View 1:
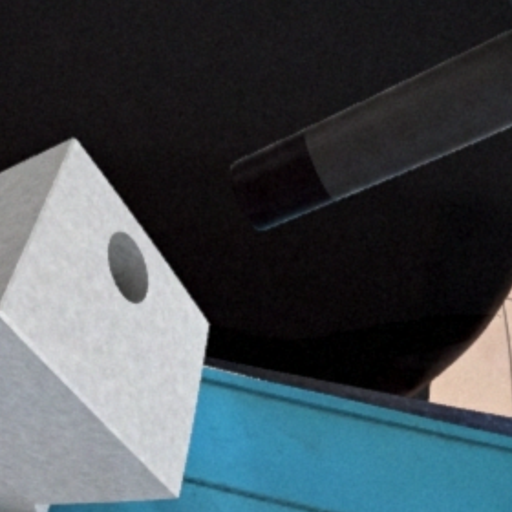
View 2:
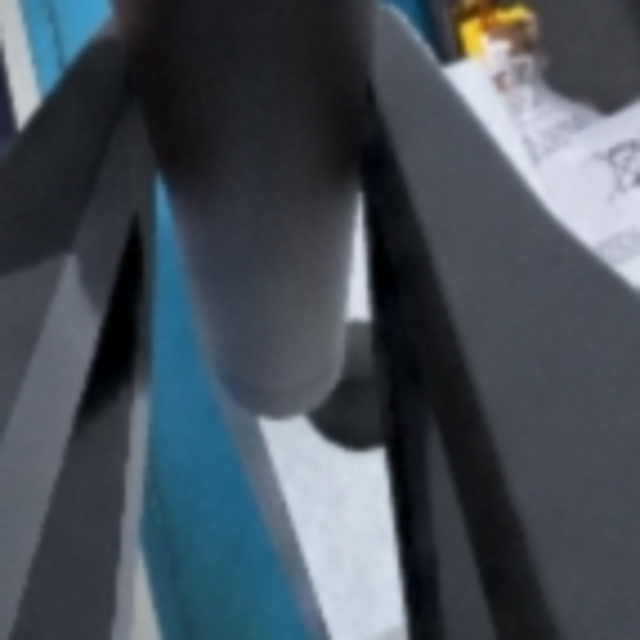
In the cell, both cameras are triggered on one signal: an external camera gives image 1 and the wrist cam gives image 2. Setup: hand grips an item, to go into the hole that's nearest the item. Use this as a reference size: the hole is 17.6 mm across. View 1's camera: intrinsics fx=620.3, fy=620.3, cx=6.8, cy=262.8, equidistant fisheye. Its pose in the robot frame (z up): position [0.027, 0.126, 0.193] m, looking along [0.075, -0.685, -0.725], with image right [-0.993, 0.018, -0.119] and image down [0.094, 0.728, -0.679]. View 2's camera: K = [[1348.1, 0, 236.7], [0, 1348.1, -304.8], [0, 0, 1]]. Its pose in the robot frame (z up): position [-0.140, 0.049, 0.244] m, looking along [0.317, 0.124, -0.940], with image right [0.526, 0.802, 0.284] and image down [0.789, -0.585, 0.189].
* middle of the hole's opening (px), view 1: (128, 267)
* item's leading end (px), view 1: (246, 197)
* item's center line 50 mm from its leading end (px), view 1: (448, 107)
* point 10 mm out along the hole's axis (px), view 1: (165, 255)
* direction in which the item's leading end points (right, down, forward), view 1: [-0.68, 0.32, 0.66]
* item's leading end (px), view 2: (277, 348)
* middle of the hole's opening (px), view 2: (358, 383)
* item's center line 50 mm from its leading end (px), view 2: (267, 229)
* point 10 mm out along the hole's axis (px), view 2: (358, 362)
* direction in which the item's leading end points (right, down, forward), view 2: [0.04, 0.61, 0.79]
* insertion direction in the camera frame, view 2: [0.06, 0.67, 0.74]
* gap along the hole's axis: 29.9 mm
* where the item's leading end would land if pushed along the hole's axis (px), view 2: (285, 414)
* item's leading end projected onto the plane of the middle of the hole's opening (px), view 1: (136, 235)
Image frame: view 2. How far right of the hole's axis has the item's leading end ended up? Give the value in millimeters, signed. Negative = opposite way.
-10.6
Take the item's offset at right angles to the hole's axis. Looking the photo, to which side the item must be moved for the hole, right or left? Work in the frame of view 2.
Right
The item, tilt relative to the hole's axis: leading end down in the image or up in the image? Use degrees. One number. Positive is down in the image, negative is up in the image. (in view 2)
-5
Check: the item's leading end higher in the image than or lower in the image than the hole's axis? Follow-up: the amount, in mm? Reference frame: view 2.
lower, 3.9 mm
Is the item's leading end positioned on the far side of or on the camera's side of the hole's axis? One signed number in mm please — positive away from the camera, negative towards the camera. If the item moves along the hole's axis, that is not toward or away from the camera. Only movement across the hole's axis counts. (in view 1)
9.1
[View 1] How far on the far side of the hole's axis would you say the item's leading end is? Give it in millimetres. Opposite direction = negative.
9.1
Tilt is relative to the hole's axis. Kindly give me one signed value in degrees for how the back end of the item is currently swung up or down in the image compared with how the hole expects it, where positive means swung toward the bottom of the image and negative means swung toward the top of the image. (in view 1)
-4°
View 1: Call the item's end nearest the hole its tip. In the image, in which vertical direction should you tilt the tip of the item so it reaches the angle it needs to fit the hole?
Up
